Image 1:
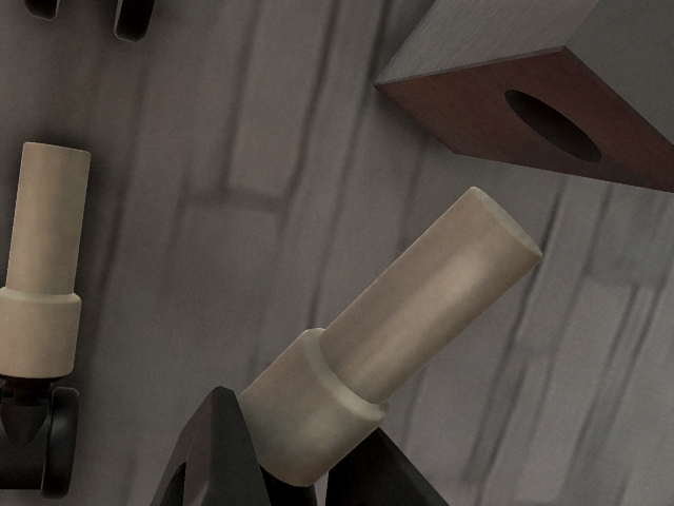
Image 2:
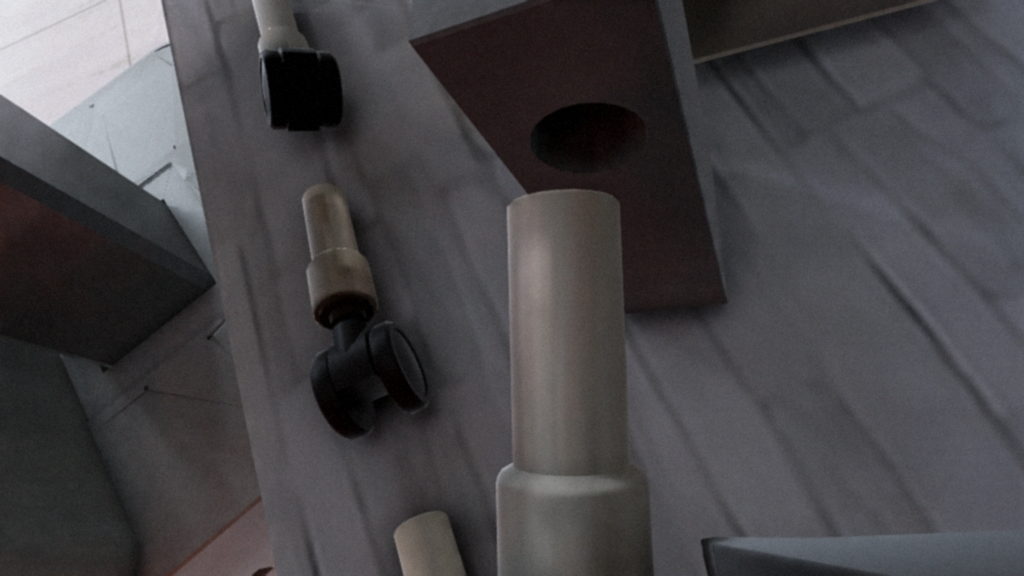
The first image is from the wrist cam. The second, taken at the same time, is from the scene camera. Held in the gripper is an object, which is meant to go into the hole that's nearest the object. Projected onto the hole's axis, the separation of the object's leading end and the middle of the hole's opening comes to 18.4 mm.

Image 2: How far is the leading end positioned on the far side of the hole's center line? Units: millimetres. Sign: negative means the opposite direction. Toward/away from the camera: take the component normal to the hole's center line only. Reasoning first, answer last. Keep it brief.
Image 2: leading end at [562, 203], hole at [588, 141]
Image 1: leading end at [508, 220], hole at [552, 126]
Let g be the gap along the axis, d the offset away from image 2's camera, and s the offset to the right in image 2
s ≈ -4.1 mm
In image 2 it looks 8.3 mm out along the axis: 0.82 g + 0.58 d + 0.01 s = 8.3
In image 1 it looks 3.7 mm across the axis (right is positive): -0.6 d + 0.8 s = 3.7
Solving: g = 18.4 mm, d = -11.6 mm
So: -11.6
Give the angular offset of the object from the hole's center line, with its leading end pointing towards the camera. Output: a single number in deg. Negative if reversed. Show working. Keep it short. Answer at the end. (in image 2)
If it were straight, the object would be seen about 61° from end-on
It's seen about 76° from end-on
Its tail end leans 76 - 61 = 15° farther from the camera, so its leading end points closer to the camera
So: 15
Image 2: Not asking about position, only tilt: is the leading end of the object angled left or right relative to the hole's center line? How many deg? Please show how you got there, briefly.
Leading end at [562, 203]
30 mm back along its center line: [569, 419]
If it were straight, that would be at [564, 419]
The difference has a component of 3.6 px right
At about 7.77 px/mm, that's 3.6 / 7.77 = 0.5 mm
Its tail end leans asin(0.5 / 30) = 1° that way, so its leading end points left
So: Left, 1°
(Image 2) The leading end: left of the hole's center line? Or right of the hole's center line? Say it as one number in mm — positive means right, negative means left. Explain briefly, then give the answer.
Leading end at [562, 203], hole at [588, 141]
Gap along the axis ≈ 18.4 mm
Pushed straight in, it lands at [561, 97]
Its miss has a component of 25.7 px left
Scale that way ≈ 6.22 px/mm
Offset = 25.7 / 6.22 = 4.1 mm
So: -4.1
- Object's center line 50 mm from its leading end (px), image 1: [297, 418]
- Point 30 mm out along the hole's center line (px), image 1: [443, 265]
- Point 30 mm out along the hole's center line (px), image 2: [592, 307]
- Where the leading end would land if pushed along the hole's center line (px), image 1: [583, 125]
